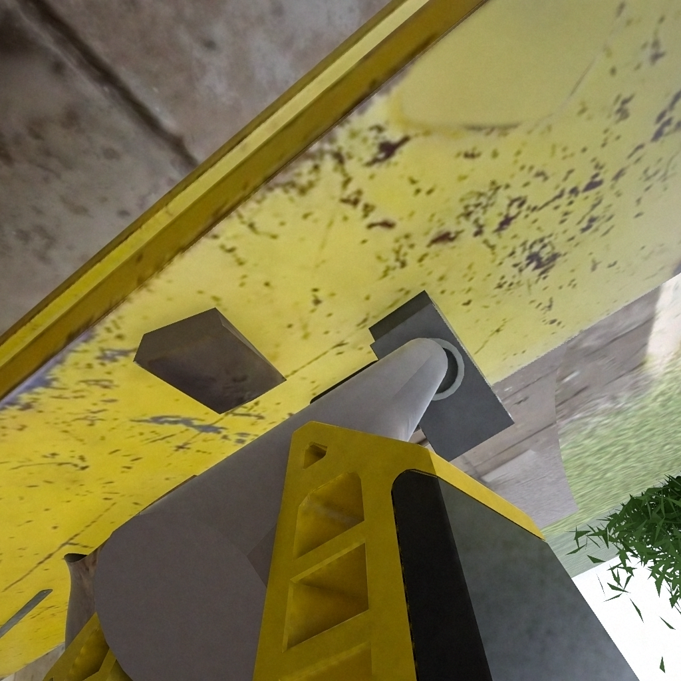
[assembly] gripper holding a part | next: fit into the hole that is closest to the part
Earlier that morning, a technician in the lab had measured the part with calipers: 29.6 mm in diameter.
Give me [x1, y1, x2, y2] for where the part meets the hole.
[350, 270, 500, 420]
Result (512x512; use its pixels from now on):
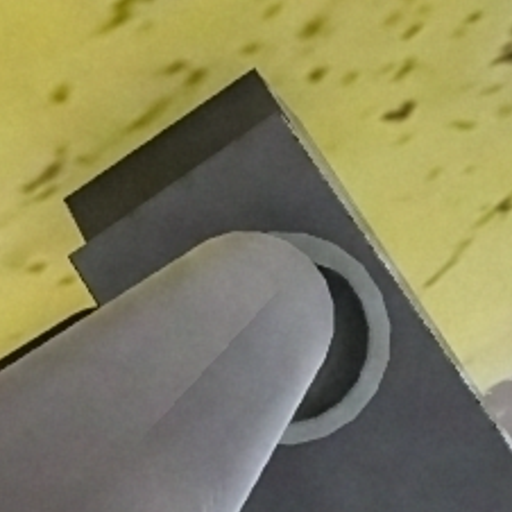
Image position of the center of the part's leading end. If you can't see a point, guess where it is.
x=246, y=316
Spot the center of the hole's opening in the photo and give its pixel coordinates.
x=280, y=337
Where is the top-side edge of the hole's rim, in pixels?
x=278, y=251
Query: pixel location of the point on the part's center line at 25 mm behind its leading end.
x=223, y=340
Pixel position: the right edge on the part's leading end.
x=334, y=312
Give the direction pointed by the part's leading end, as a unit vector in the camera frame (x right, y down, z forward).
[0.31, -0.11, 0.94]
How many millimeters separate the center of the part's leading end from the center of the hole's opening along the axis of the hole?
Unclear from nearly end-on: about 0 to 24 mm. A side view would settle it.
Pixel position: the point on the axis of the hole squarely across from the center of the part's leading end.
x=273, y=333
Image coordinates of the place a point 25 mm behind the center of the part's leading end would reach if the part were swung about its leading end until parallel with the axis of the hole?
x=214, y=301
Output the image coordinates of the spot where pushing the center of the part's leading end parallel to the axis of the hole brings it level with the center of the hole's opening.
x=254, y=320
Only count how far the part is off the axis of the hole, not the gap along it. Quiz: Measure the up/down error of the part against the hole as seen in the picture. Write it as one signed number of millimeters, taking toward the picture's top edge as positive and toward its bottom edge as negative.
+3.2 mm
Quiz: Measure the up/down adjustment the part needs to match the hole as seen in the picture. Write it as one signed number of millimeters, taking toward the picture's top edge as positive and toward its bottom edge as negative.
-3.2 mm
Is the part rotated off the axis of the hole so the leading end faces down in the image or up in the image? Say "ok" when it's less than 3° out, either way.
Up
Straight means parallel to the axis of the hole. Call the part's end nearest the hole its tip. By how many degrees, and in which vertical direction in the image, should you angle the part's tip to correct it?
14.5° down
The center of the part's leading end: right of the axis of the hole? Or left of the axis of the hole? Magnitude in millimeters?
4.6 mm left
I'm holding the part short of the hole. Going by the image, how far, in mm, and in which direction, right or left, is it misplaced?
4.6 mm, left
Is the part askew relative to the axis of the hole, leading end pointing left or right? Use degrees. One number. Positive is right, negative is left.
-2.7
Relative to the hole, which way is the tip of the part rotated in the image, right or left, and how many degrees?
Left, 2.7 degrees
